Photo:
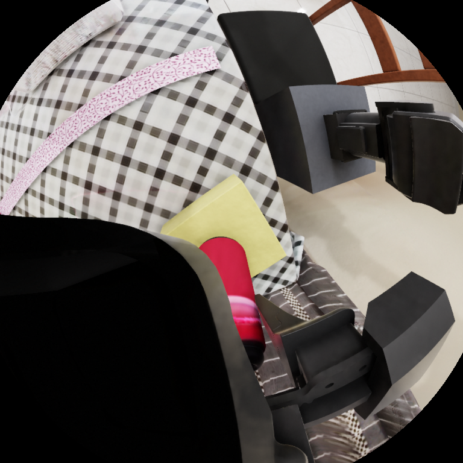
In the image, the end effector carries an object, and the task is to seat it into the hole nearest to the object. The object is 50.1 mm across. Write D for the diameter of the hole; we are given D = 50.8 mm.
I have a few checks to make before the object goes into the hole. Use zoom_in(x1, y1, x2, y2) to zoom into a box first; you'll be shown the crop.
zoom_in(160, 200, 270, 310)
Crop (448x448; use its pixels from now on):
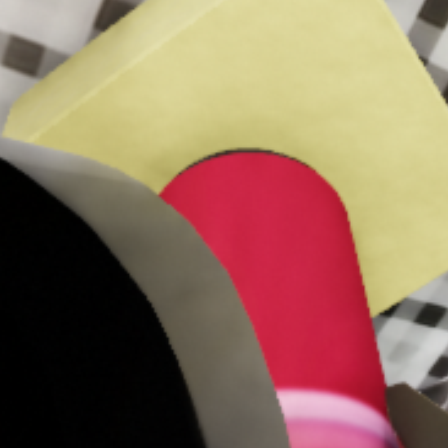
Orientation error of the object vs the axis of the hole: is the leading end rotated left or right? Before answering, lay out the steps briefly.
Leading end at (244, 224)
30 mm back along its center line: (254, 306)
If it were straight, that would be at (261, 304)
The difference has a component of 7.6 px left
At about 4.65 px/mm, that's 7.6 / 4.65 = 1.6 mm
Its rear end leans asin(1.6 / 30) = 3° that way, so its leading end points right
Final answer: right
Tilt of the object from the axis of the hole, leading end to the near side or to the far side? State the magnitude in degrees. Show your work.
If it were straight, the object would be seen about 36° from end-on
It's seen about 36° from end-on
Its rear end leans 36 - 36 = 0°
Final answer: 0°
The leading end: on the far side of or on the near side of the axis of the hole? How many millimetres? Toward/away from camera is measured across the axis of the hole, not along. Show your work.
Leading end at (244, 224), hole at (245, 234)
Gap along the axis ≈ 6.8 mm
Pushed straight in, it lands at (241, 209)
Its miss has a component of 25.3 px to the near side
Scale that way ≈ 3.16 px/mm
Offset = 25.3 / 3.16 = 8.0 mm
Final answer: 8.0 mm to the near side
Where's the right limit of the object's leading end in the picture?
(332, 208)
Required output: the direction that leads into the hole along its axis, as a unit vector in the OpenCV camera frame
[-0.18, -0.46, 0.87]
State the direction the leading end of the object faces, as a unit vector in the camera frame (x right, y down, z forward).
[-0.12, -0.47, 0.87]
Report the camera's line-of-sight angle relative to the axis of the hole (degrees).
37
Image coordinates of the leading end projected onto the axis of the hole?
(248, 249)
